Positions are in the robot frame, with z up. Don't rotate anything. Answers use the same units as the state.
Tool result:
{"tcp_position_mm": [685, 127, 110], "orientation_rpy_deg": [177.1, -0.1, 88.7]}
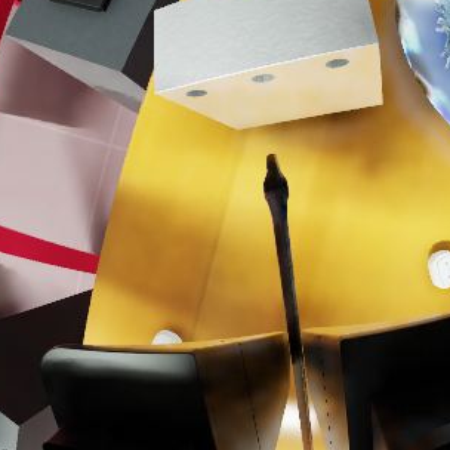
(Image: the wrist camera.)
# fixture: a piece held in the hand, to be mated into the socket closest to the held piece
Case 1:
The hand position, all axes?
[685, 127, 110]
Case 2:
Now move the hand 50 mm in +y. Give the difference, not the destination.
[0, 50, 0]
